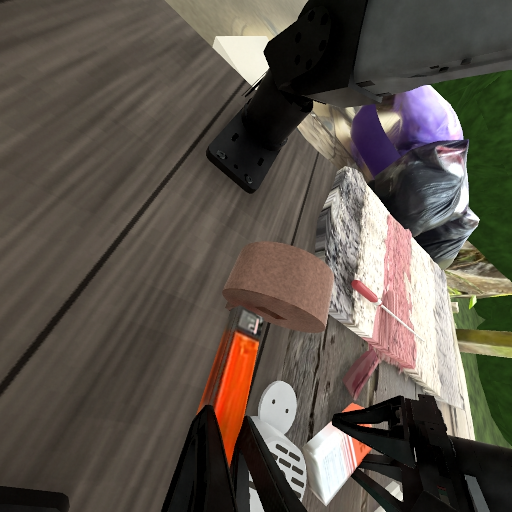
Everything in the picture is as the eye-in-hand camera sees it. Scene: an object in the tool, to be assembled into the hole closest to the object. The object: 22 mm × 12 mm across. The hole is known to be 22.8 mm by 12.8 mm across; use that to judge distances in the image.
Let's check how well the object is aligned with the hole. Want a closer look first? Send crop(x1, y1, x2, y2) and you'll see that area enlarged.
crop(140, 240, 360, 460)
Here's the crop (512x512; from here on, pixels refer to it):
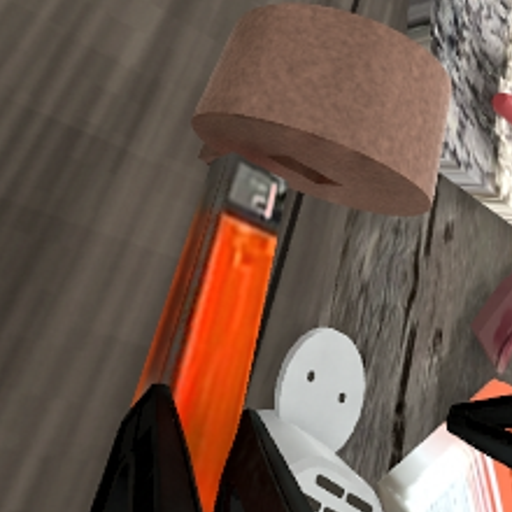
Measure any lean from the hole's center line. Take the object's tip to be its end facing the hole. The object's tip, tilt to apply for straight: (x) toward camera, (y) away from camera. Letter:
x
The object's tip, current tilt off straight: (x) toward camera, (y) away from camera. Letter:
y
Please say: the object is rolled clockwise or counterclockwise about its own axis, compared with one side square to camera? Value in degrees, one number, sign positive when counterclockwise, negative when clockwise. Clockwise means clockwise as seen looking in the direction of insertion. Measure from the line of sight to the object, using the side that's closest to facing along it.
-30.6
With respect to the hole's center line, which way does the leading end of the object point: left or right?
left
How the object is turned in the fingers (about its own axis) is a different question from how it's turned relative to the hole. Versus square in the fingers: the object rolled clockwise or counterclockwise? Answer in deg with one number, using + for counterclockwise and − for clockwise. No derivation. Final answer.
-0.3
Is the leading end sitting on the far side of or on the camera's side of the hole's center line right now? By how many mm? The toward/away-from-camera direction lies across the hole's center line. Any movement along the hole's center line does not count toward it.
Hard to tell from this view: probably between 1.0 mm to the camera's side and 12.0 mm to the far side. I'd look again from closer, or from another side.
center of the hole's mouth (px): (303, 170)
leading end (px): (250, 170)
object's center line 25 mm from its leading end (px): (228, 254)
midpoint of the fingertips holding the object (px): (192, 422)
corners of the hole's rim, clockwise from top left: (263, 155), (286, 154), (343, 186), (317, 184)
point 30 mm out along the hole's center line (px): (269, 274)
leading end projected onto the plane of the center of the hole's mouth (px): (256, 155)
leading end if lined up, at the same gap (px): (297, 186)
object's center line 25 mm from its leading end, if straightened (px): (219, 253)
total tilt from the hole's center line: 13.3 degrees
